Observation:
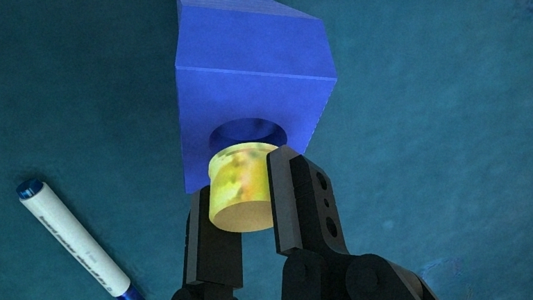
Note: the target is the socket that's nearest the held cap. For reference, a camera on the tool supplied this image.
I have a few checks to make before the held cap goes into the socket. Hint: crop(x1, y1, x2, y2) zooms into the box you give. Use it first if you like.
crop(160, 90, 320, 250)
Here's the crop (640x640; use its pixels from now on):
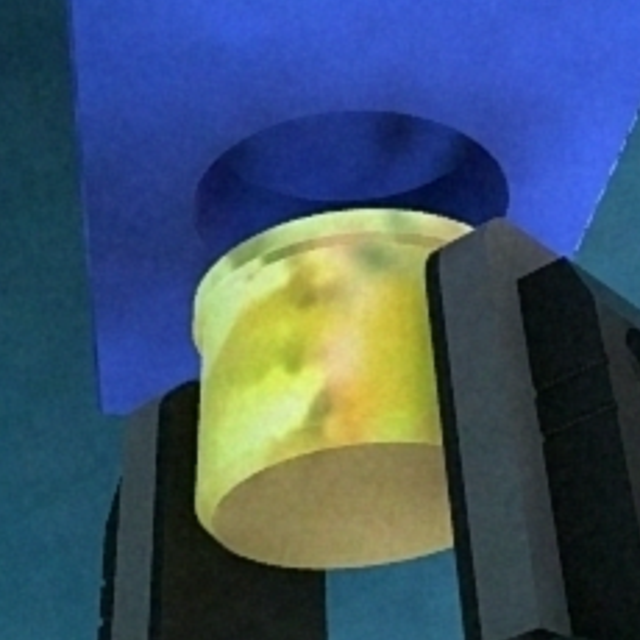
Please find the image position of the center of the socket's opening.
[351, 211]
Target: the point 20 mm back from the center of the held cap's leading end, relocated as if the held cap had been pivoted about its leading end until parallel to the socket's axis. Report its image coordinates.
[366, 483]
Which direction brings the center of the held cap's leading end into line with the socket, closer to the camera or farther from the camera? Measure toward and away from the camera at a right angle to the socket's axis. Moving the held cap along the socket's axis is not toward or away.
Farther
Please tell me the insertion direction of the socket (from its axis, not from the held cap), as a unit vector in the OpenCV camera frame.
[-0.07, -0.82, 0.56]
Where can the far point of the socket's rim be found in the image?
[355, 295]
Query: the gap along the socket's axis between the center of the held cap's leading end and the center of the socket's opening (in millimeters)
14 mm
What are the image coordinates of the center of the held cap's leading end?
[358, 301]
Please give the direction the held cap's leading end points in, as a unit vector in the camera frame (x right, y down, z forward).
[-0.08, -0.82, 0.56]
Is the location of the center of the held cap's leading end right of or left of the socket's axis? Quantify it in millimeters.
0 mm
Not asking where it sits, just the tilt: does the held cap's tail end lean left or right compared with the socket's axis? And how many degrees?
Right, 1°
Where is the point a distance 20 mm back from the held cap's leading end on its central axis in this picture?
[369, 483]
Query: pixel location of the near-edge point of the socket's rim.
[347, 109]
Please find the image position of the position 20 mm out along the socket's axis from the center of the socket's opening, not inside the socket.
[358, 372]
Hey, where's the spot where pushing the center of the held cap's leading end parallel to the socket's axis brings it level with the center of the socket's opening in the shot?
[353, 191]
